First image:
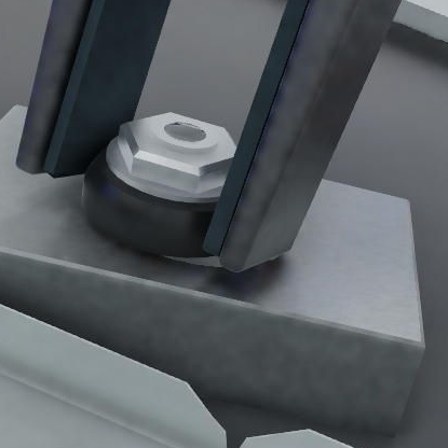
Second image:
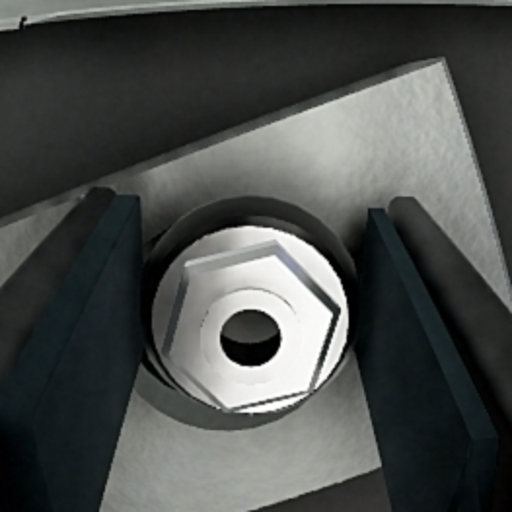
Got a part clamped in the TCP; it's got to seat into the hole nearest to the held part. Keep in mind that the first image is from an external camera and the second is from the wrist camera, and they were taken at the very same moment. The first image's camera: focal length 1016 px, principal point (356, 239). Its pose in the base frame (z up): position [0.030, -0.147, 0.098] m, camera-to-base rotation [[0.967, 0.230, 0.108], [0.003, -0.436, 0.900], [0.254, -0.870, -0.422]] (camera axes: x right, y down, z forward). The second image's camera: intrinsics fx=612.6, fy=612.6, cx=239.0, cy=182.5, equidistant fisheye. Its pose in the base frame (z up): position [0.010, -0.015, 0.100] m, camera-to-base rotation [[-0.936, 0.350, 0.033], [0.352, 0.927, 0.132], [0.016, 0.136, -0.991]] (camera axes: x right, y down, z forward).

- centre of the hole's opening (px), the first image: (197, 218)
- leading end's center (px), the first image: (170, 209)
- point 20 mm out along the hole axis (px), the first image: (220, 113)
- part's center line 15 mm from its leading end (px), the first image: (185, 132)
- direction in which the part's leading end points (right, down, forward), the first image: [-0.25, 0.84, 0.48]
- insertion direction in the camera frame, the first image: [-0.25, 0.87, 0.42]
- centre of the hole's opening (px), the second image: (225, 330)
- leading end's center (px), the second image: (249, 303)
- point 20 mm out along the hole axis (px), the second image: (224, 395)
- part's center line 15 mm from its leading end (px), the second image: (250, 338)
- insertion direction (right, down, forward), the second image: [-0.02, -0.14, 0.99]
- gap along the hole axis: 0.0020 m
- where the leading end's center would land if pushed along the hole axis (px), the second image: (248, 298)
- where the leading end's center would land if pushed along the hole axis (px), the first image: (168, 220)
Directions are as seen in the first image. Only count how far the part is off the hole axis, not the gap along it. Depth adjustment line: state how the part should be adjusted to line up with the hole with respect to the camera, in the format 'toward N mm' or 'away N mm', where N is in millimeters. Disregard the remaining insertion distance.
away 2.9 mm
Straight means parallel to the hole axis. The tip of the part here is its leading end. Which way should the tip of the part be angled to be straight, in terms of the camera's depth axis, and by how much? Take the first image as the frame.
Toward the camera, 4°
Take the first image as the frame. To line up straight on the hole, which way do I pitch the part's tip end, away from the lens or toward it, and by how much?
Toward the lens, 4°
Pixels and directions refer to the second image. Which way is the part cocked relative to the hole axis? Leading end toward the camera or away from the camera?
away
